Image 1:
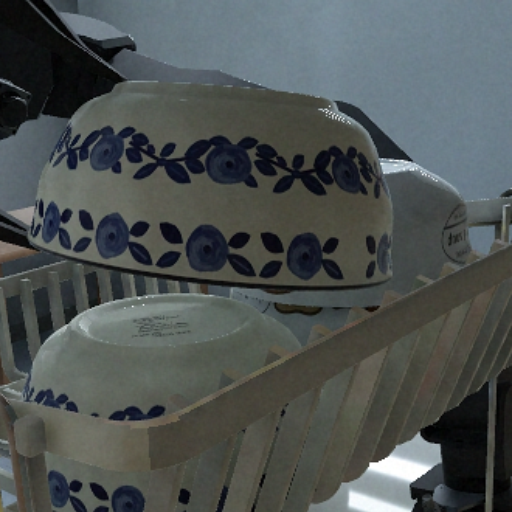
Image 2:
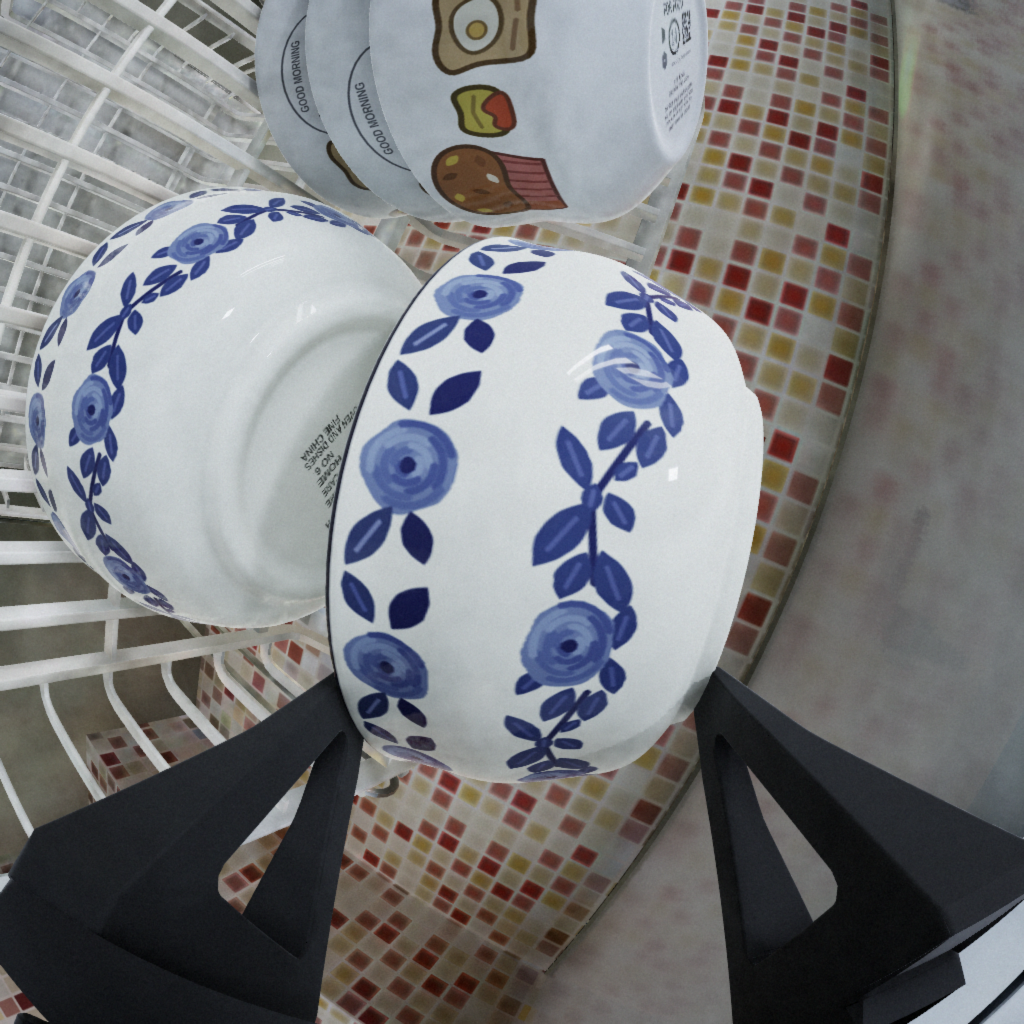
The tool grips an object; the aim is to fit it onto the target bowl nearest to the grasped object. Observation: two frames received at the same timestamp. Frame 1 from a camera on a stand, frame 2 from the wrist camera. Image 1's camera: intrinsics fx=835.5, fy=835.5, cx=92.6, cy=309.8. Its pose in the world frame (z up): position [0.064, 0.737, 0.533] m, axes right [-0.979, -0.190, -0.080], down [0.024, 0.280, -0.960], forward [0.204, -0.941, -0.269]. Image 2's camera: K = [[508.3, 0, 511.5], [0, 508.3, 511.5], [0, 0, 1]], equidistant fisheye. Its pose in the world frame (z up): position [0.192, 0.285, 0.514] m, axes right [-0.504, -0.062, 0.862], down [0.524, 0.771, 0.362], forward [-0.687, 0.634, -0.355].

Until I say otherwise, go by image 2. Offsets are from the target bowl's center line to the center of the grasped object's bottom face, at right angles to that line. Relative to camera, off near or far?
Far
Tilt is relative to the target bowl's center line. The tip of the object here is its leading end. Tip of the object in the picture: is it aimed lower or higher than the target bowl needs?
lower
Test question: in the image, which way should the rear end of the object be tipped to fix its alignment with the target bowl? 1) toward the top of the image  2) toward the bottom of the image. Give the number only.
2
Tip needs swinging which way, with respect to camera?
Away from the camera.
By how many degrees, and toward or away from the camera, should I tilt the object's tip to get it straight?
3 degrees, away from the camera.
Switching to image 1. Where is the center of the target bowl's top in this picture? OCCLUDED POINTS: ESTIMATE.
[163, 317]
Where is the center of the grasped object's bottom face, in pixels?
[204, 255]
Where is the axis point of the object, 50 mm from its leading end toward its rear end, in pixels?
[218, 137]
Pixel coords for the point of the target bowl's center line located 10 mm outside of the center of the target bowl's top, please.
[162, 297]
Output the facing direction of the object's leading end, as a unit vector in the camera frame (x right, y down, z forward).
[-0.09, 0.97, 0.21]
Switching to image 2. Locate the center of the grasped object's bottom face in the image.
[491, 507]
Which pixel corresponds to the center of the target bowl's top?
[354, 458]
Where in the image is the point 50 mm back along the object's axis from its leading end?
[658, 544]
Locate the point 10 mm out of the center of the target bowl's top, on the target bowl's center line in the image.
[379, 469]
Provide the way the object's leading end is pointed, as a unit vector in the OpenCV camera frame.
[-0.93, -0.21, 0.30]
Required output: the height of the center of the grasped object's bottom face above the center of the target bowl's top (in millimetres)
33.0 mm
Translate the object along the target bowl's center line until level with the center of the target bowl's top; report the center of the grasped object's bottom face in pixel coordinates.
[406, 471]
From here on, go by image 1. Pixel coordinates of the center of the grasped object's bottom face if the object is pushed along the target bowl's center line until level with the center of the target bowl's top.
[208, 327]
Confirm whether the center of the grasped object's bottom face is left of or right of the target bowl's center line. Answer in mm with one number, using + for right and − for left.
+20.0
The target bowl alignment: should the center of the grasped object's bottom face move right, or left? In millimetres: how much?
Left, 20.0 mm
